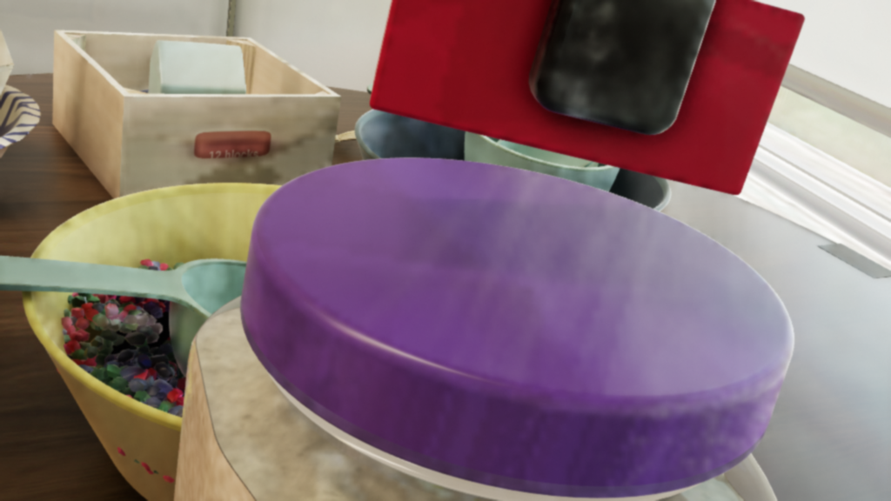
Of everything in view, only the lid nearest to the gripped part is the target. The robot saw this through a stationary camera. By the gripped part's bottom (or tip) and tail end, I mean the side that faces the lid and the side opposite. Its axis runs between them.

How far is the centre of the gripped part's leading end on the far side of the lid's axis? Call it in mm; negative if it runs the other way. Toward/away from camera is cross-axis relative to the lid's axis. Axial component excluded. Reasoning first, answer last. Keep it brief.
Bottom at [546, 132], lid at [526, 250]
Gap along the axis ≈ 21.7 mm
Pushed straight on, it lands at [517, 250]
Its miss has a component of 1.7 px toward the camera
Scale that way ≈ 2.2 px/mm
Offset = 1.7 / 2.2 = 0.8 mm
So: -0.8

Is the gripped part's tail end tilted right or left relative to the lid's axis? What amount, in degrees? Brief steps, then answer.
Bottom at [546, 132]
10 mm back along its center line: [563, 74]
If it were straight, that would be at [560, 74]
The difference has a component of 2.8 px right
At about 6.19 px/mm, that's 2.8 / 6.19 = 0.5 mm
Its tail end leans asin(0.5 / 10) = 3° that way, so its bottom points left
So: Right, 3°

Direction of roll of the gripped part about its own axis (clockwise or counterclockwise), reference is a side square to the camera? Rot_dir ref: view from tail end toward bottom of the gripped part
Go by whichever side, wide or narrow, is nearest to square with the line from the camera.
Counterclockwise

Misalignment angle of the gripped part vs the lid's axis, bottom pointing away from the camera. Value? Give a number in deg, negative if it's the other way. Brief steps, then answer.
If it were straight, the gripped part would be seen about 75° from end-on
It's seen about 79° from end-on
Its tail end leans 79 - 75 = 4° away from the camera, so its bottom points toward the camera
So: -4

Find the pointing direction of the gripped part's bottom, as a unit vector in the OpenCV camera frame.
[-0.24, 0.91, 0.33]

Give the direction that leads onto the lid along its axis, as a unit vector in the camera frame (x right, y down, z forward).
[-0.19, 0.90, 0.40]
